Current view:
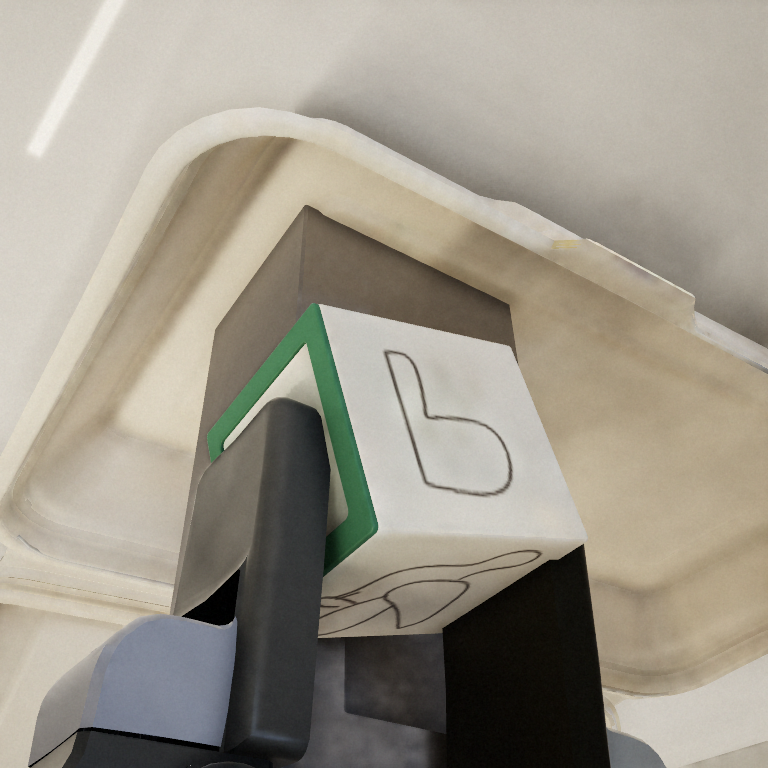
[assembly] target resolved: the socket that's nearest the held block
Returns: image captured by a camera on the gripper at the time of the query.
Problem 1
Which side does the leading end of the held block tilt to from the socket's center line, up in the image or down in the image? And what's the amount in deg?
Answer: 1° down
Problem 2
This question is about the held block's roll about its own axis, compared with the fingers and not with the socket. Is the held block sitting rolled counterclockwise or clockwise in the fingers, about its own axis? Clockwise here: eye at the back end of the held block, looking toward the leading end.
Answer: Counterclockwise
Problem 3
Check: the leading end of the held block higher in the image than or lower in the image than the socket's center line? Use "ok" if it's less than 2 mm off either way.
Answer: Higher
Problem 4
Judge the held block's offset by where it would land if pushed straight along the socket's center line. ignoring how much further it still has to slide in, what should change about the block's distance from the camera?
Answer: make it farther
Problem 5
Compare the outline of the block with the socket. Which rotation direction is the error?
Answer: Counterclockwise
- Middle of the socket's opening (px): [440, 627]
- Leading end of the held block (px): [325, 535]
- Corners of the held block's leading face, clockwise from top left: [205, 434], [393, 455], [443, 634], [236, 642]
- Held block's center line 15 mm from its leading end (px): [384, 482]
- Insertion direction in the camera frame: [-0.55, 0.54, 0.64]
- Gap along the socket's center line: 0.35 cm
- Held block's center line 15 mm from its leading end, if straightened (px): [385, 484]
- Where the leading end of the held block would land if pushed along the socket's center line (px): [313, 546]
